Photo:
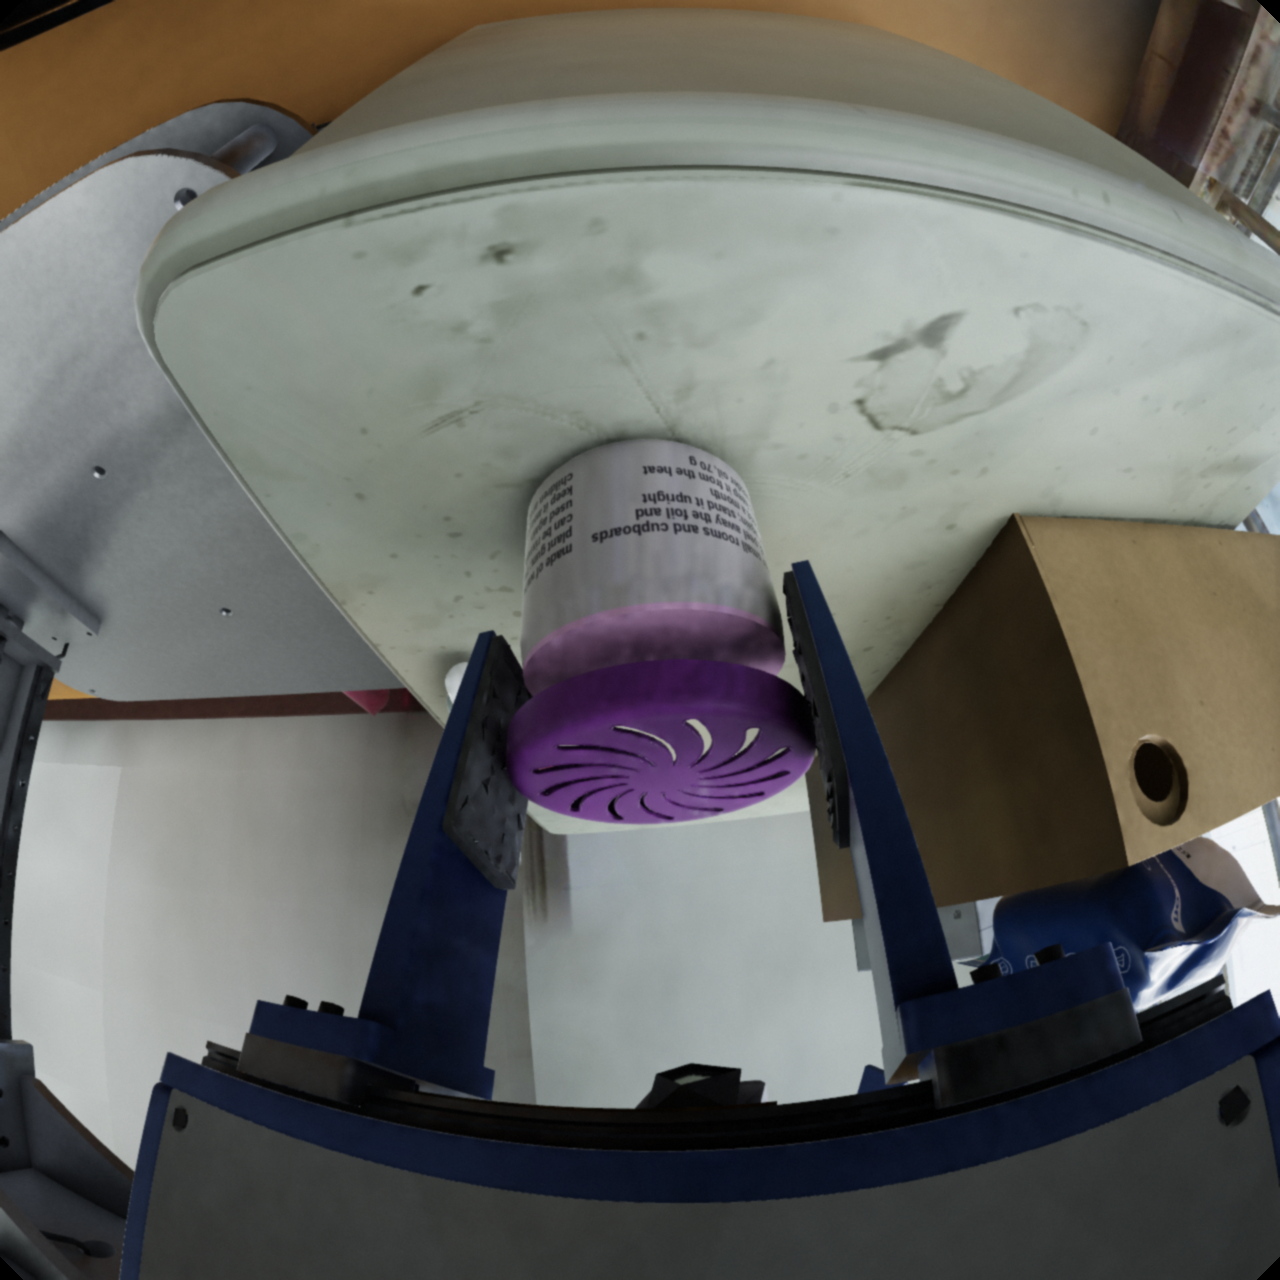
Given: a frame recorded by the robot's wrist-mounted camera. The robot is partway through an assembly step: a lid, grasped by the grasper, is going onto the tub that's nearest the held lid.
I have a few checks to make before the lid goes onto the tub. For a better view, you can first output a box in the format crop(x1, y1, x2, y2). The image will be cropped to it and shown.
crop(420, 480, 880, 940)
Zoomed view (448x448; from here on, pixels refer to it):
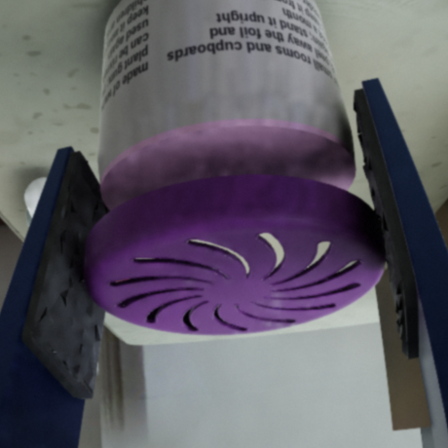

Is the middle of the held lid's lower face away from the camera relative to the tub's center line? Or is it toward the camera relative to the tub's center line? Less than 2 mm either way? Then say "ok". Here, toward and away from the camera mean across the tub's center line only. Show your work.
Leading end at (234, 255), tub at (229, 191)
Gap along the axis ≈ 15.1 mm
Pushed straight on, it lands at (227, 190)
Its miss has a component of 1.0 px toward the camera
Scale that way ≈ 1.85 px/mm
Offset = 1.0 / 1.85 = 0.5 mm
Answer: ok

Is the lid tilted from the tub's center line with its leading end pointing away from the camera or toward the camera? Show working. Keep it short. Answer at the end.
Leading end at (234, 255)
10 mm back along its center line: (237, 299)
If it were straight, that would be at (238, 301)
The difference has a component of 1.5 px toward the camera
At about 1.14 px/mm, that's 1.5 / 1.14 = 1.3 mm
Its rear end leans asin(1.3 / 10) = 7° that way, so its leading end points away from the camera
Answer: away
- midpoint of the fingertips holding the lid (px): (225, 161)
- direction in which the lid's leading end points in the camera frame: [-0.05, -0.82, 0.57]
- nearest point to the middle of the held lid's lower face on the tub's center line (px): (235, 256)
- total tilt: 7°
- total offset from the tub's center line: 0.6 mm
